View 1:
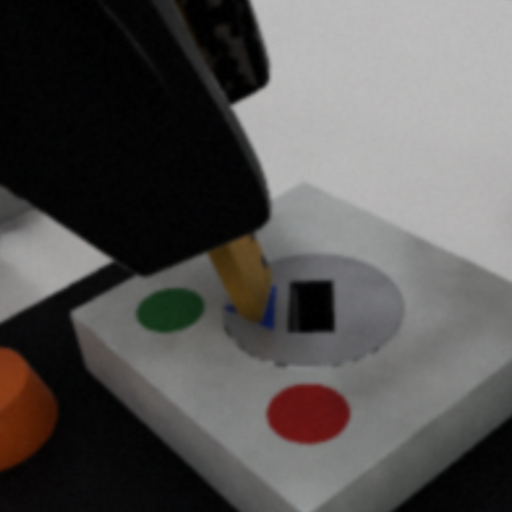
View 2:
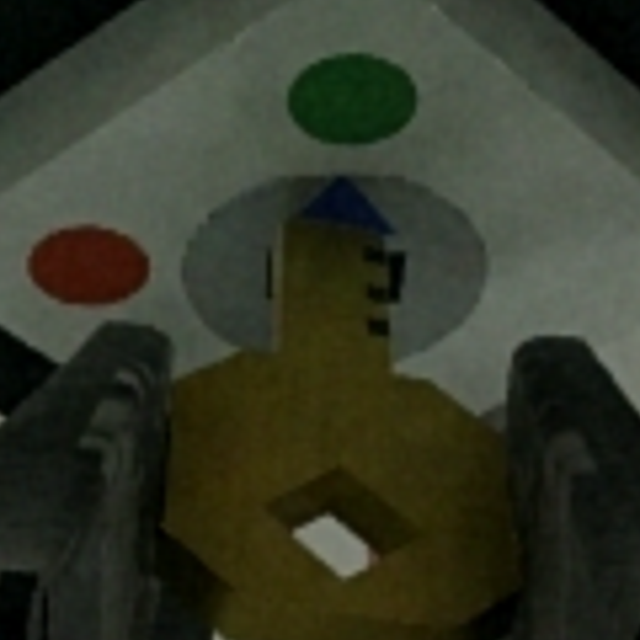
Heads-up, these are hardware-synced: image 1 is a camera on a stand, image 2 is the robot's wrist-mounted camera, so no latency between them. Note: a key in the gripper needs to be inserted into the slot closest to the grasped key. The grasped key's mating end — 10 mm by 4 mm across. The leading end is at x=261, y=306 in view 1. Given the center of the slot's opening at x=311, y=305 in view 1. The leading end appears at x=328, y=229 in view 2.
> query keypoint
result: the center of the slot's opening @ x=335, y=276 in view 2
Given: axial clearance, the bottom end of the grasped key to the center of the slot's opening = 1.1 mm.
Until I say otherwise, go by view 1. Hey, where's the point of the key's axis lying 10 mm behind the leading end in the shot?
x=240, y=261

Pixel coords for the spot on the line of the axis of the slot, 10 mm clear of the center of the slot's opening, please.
x=308, y=257

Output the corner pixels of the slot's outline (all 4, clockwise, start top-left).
x=293, y=284, x=329, y=282, x=330, y=329, x=292, y=330

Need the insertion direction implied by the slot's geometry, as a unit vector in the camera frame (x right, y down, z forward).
[0.15, 0.76, 0.63]

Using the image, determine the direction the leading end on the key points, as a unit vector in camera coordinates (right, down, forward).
[0.41, 0.71, 0.57]

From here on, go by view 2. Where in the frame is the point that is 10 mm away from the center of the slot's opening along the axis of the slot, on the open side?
x=338, y=359

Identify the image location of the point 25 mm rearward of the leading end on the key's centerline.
x=332, y=392

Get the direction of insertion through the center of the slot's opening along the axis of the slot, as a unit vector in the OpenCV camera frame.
[0.00, -0.61, 0.79]

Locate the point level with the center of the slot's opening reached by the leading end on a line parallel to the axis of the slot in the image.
x=328, y=220

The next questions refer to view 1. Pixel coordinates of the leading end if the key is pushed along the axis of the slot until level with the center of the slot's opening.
x=262, y=311

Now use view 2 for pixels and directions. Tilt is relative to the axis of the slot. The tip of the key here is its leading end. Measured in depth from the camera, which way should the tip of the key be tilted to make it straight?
Toward the camera

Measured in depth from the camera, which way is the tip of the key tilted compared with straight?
Away from the camera

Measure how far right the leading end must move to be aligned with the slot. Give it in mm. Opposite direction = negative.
0.4

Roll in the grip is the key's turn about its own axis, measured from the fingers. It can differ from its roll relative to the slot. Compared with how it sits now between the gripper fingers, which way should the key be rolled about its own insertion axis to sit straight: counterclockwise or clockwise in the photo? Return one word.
counterclockwise

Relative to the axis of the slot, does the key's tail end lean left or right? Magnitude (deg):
0°

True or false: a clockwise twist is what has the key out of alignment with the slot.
True

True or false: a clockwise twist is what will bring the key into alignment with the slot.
False

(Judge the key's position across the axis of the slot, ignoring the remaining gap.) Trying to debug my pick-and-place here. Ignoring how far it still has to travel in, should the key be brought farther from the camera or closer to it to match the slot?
Farther

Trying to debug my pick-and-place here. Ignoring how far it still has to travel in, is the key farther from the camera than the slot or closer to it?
Closer
